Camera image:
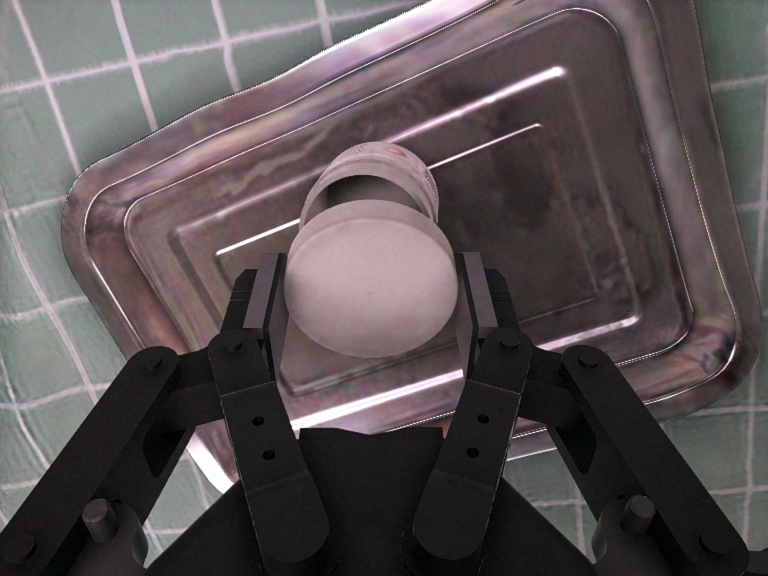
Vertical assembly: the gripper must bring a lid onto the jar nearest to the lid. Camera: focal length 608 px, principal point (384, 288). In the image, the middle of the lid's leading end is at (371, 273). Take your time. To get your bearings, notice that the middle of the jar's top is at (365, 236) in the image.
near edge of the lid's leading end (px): (399, 202)
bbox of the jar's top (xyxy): [299, 169, 432, 297]
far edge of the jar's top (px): (345, 294)
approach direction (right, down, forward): [0.10, -0.40, 0.91]
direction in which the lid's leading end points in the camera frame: [-0.01, -0.60, 0.80]
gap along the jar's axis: 17.0 mm
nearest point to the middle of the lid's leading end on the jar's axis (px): (358, 253)
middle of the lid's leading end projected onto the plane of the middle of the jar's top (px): (377, 254)

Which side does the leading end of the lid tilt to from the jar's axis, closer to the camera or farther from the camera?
closer

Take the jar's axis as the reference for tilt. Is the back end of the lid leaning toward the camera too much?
No

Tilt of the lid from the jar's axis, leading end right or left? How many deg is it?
10° left

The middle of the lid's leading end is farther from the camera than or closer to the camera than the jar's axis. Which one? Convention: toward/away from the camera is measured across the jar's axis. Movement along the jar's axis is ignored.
farther

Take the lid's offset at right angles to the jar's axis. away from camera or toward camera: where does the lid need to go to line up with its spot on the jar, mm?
toward camera, 4.7 mm
